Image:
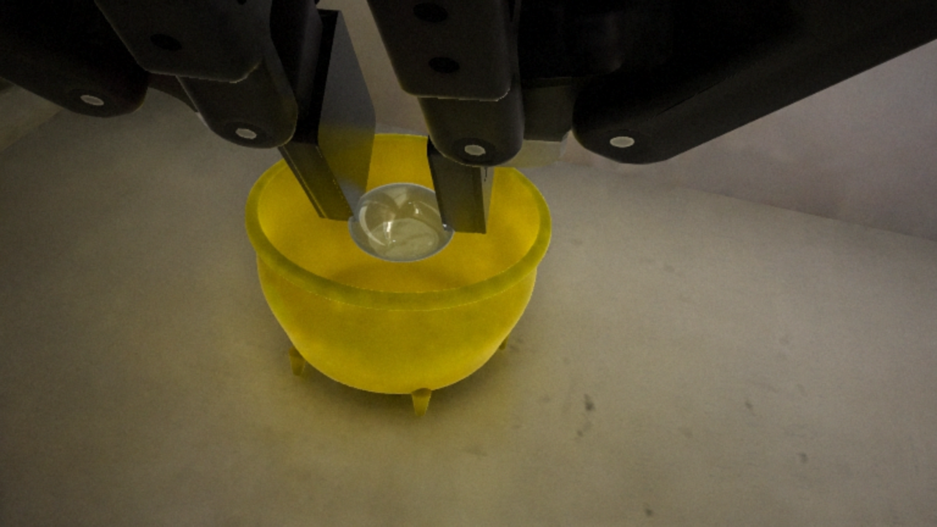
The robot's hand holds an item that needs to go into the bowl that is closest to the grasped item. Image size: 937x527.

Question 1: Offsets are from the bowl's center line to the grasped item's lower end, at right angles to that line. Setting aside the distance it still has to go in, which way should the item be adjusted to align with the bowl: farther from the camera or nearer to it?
Farther
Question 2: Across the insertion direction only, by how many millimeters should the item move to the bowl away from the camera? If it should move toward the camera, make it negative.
+15.8 mm
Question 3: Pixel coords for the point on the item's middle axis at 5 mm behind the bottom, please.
(401, 215)
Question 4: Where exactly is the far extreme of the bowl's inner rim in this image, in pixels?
(405, 138)
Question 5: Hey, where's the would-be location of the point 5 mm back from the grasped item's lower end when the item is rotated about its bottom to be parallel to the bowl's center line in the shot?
(403, 215)
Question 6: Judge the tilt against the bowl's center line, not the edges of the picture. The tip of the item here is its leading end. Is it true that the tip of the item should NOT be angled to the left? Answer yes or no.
no
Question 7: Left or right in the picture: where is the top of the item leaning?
Left
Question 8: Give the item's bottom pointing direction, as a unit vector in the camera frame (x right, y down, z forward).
[-0.04, 0.82, 0.57]
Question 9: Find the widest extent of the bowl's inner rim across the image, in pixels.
281 px
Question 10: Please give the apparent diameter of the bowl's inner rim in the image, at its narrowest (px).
153 px
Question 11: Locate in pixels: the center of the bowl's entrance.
(401, 205)
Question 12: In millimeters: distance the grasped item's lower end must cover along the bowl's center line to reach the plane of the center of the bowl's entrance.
2.9 mm
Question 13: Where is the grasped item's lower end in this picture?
(401, 239)
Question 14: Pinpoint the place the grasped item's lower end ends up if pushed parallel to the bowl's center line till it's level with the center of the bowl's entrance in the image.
(400, 252)
